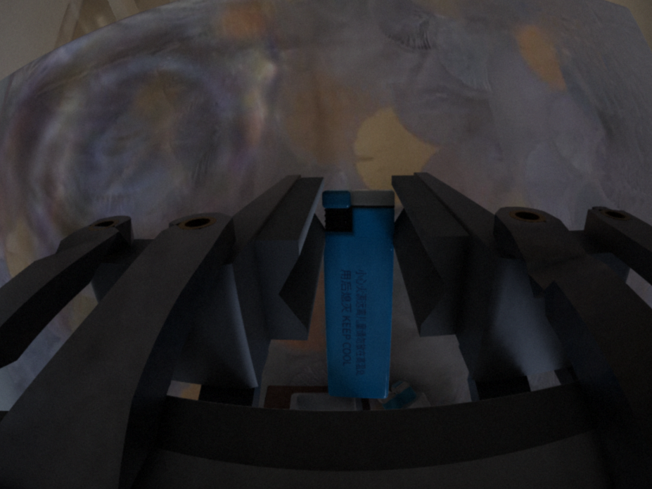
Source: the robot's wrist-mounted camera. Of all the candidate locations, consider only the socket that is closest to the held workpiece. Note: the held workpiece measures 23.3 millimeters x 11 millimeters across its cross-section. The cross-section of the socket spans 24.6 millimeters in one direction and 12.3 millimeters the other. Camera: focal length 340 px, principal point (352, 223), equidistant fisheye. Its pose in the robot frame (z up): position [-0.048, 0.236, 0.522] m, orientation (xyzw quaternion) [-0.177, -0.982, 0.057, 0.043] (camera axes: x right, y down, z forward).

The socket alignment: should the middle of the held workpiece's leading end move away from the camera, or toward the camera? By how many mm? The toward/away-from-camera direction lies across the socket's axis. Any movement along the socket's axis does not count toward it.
1.2 mm away
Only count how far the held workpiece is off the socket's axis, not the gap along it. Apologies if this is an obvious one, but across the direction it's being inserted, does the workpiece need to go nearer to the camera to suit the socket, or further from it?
further
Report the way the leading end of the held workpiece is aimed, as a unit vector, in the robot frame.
[0.32, 0.91, -0.28]
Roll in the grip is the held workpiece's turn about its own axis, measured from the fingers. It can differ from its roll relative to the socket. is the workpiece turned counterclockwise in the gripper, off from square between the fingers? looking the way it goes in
no
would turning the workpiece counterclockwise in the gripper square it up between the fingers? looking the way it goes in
yes
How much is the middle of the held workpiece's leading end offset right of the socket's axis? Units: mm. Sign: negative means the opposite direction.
13.4
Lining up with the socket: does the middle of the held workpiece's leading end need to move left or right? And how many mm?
13.4 mm left
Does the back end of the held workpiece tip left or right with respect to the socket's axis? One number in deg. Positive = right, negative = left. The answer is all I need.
0
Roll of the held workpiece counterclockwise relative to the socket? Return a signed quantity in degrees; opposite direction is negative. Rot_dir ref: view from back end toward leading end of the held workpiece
-9
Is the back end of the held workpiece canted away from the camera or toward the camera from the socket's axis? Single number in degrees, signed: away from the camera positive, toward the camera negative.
4
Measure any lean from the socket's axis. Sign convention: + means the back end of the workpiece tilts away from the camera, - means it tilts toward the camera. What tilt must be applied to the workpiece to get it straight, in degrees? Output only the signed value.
-4
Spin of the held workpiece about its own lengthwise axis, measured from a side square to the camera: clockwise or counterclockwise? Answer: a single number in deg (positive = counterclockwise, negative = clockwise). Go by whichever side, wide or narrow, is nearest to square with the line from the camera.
-4
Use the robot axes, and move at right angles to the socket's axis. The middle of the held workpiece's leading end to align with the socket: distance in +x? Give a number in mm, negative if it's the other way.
12.4
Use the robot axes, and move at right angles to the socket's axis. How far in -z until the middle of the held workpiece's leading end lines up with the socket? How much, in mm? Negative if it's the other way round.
1.5
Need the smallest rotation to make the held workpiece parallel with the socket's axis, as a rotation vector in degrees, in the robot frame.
[-4, 1, 0]
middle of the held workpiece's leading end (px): (358, 391)
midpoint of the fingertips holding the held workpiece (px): (358, 208)
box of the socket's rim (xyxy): [295, 393, 356, 414]
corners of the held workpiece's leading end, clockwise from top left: (331, 382), (387, 384), (387, 400), (327, 397)
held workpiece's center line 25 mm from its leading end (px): (359, 337)
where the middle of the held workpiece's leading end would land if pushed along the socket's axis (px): (358, 405)
